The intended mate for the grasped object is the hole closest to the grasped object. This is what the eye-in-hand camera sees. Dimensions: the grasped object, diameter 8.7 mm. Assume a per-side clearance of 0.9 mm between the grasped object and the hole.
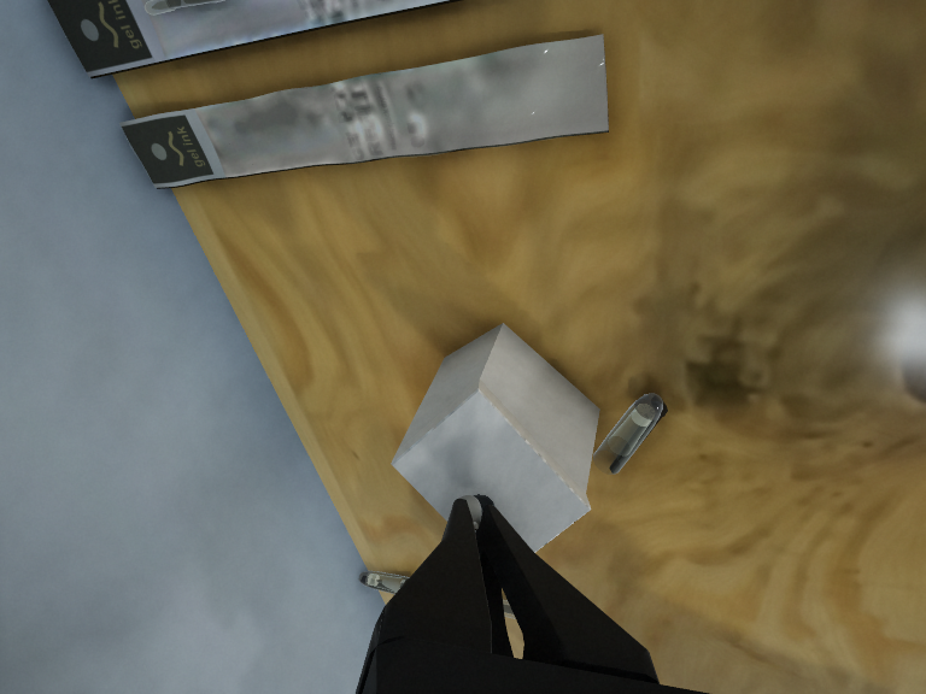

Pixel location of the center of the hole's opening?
[479, 508]

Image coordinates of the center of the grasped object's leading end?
[467, 508]

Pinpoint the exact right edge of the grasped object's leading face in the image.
[480, 508]

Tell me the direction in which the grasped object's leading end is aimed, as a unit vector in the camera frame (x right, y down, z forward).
[-0.14, -0.08, 0.99]

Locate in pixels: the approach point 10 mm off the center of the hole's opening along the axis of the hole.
[478, 524]

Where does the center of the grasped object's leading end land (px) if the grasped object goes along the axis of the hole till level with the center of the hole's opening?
[468, 500]

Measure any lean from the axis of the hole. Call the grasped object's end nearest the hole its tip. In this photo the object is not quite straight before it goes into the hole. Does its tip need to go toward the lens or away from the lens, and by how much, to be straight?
Toward the lens, 8°

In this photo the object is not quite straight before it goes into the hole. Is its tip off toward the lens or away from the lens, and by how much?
Away from the lens, 8°

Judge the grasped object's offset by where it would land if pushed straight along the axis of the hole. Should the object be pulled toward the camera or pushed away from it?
pushed

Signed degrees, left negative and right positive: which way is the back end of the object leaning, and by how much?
+11°

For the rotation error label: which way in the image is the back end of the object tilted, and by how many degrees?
Right, 11°
